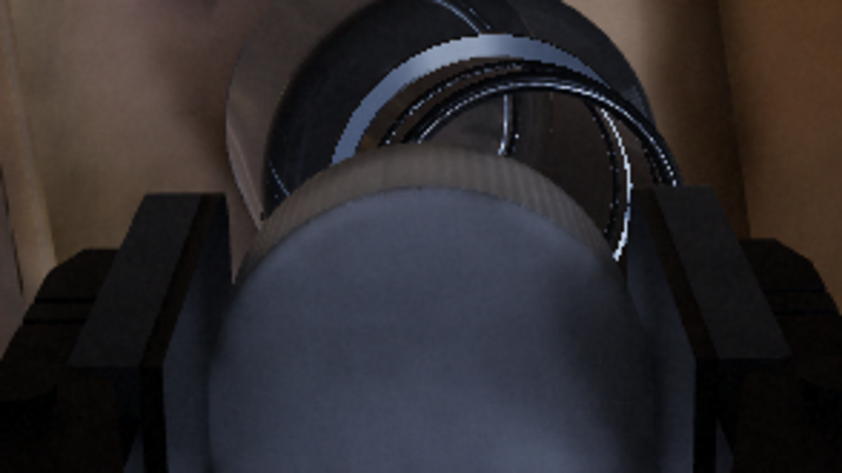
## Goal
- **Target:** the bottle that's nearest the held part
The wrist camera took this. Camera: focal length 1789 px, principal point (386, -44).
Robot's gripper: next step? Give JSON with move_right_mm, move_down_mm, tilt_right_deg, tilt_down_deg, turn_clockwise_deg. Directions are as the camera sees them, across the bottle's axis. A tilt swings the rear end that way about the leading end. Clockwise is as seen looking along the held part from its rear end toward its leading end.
{"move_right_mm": 13.0, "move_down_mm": -6.3, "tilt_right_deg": 12, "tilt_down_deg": -1, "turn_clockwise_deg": 0}
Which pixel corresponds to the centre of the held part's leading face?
(429, 342)
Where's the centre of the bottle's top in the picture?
(534, 237)
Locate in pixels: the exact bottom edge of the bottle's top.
(533, 403)
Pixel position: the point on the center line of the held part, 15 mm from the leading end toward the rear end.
(429, 397)
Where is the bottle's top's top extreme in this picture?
(535, 69)
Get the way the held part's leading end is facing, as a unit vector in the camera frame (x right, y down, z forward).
[0.02, -0.09, 1.00]
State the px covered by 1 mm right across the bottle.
9.9
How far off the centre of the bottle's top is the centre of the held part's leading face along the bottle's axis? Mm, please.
12.1 mm
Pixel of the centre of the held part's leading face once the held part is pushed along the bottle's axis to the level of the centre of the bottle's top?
(403, 307)
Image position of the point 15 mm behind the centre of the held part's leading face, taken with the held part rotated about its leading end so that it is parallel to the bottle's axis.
(467, 392)
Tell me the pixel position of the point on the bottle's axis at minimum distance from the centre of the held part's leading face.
(569, 266)
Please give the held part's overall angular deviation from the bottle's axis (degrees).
11.9°
